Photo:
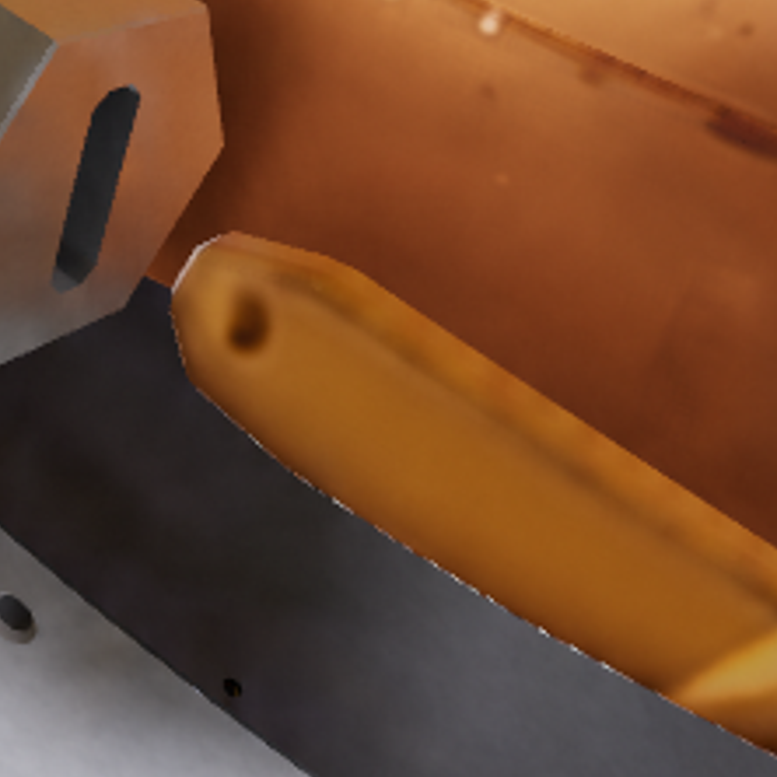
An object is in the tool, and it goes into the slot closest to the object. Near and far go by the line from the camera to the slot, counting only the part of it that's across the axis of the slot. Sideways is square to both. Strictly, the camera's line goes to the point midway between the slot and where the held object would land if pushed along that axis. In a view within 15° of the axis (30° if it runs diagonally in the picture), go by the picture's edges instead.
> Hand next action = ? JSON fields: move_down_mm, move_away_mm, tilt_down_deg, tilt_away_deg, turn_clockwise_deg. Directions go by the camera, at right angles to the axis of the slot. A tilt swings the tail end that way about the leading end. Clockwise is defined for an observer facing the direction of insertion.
{"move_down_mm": -2.0, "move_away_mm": -13.0, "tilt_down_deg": -1, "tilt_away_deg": 0, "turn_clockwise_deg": 1}

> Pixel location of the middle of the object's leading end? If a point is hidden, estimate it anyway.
[182, 276]

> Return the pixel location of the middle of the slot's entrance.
[94, 192]

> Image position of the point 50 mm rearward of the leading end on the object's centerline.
[538, 517]

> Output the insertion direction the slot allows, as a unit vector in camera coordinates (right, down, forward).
[-0.81, -0.46, 0.37]

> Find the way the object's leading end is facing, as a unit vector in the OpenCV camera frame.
[-0.80, -0.47, 0.37]

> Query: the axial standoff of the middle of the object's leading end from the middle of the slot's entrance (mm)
9 mm

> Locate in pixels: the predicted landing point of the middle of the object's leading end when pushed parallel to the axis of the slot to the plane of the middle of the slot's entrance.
[129, 238]
